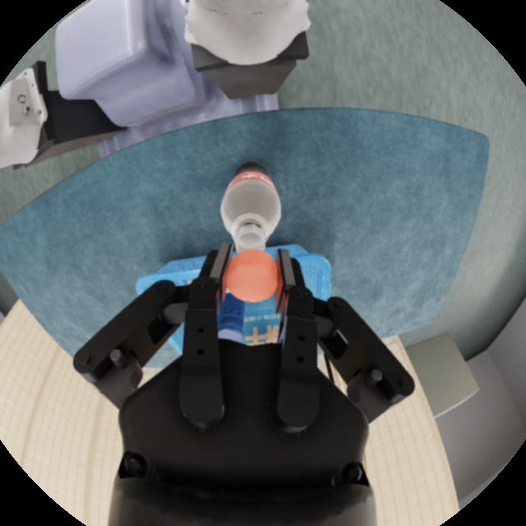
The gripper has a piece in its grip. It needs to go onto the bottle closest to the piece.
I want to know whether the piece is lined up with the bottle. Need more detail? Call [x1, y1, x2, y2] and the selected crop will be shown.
[200, 210, 300, 310]
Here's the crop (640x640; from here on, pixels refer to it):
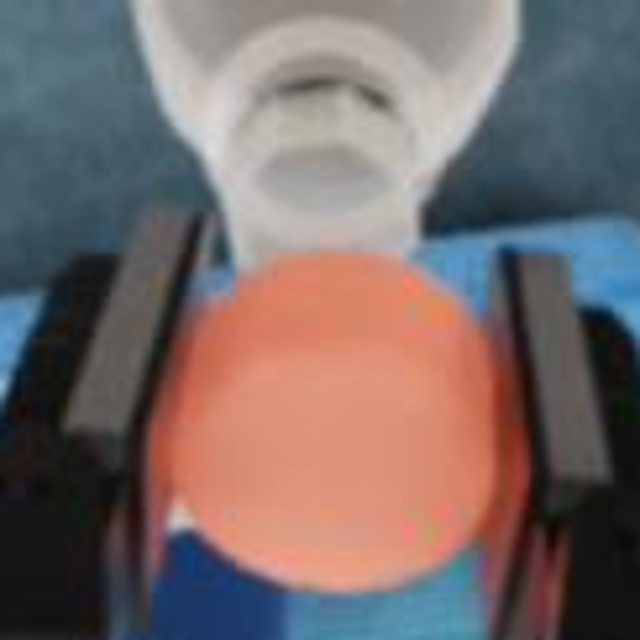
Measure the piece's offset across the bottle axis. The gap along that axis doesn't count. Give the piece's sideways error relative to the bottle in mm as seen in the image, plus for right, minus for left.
+2 mm
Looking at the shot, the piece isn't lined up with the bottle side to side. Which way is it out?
Right
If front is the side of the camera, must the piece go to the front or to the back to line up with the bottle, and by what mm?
To the back, 2 mm.
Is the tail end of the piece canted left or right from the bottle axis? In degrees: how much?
Left, 4°
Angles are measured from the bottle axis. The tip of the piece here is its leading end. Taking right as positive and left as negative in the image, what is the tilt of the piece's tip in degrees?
4°
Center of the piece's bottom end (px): [340, 369]
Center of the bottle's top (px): [321, 221]
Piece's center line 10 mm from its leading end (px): [334, 434]
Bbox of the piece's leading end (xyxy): [193, 240, 489, 483]
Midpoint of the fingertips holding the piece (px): [340, 342]
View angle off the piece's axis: 36°
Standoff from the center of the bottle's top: 31 mm
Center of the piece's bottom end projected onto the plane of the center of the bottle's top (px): [337, 206]
